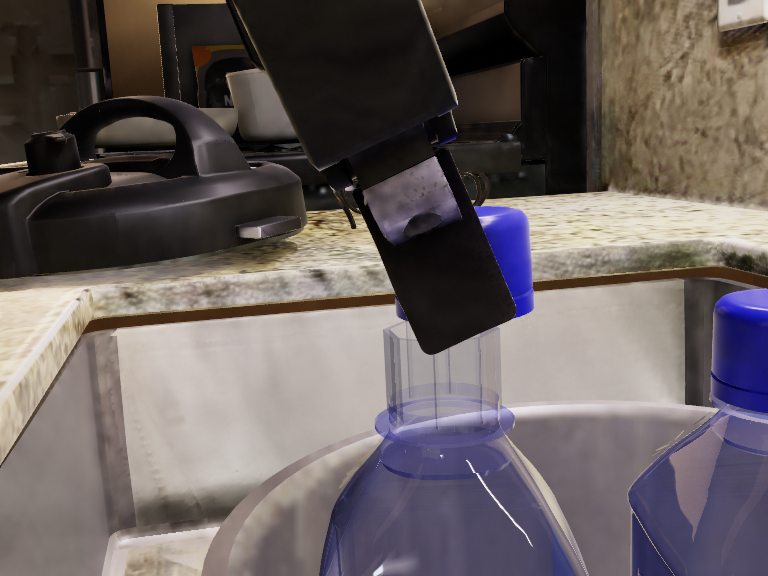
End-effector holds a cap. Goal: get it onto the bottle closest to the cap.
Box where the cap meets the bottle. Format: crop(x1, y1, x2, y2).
crop(350, 180, 600, 430)
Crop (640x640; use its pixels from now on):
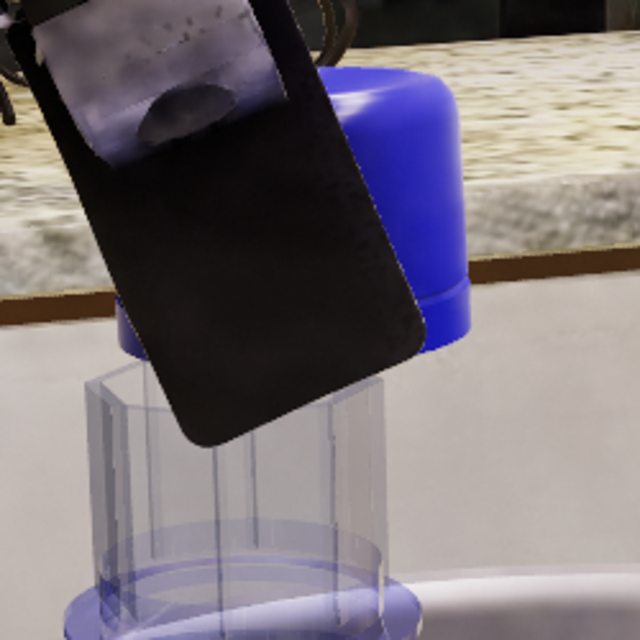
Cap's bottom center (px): (293, 331)
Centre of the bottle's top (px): (232, 380)
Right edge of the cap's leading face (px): (470, 322)
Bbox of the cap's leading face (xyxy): [118, 296, 469, 372]
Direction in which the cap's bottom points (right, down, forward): [0.07, 0.98, 0.18]
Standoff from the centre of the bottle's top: 3.0 mm
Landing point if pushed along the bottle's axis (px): (294, 363)
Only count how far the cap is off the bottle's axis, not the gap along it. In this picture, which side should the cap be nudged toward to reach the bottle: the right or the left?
It should be nudged toward the left.
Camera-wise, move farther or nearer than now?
Nearer
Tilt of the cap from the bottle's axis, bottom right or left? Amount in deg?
Right, 1.1°
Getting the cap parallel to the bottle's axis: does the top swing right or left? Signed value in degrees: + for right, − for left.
1.1
